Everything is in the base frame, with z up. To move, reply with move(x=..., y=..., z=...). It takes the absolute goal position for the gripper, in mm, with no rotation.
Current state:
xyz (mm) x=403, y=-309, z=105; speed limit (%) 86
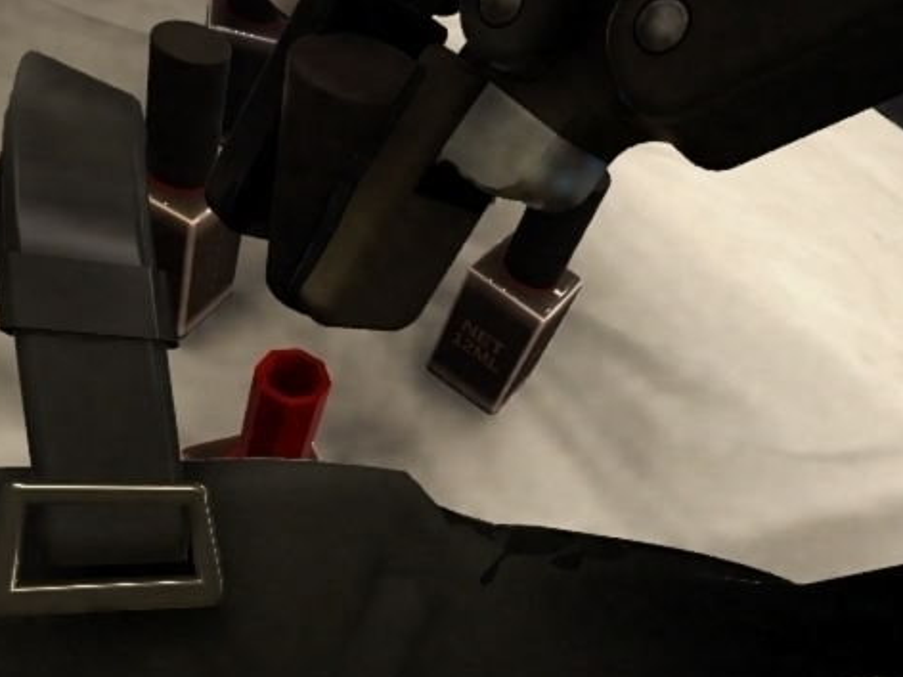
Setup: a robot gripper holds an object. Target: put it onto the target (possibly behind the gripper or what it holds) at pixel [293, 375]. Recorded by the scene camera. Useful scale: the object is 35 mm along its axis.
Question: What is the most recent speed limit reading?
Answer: 86%
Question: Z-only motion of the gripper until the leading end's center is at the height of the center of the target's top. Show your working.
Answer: Now at x=403, y=-309, z=105
Move by x=0, y=0, z=-23
x: 403 + 0 = 403
y: -309 + 0 = -309
z: 105 - 23 = 82
Final answer: move(x=403, y=-309, z=82)
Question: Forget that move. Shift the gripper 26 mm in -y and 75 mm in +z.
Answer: move(x=403, y=-335, z=180)
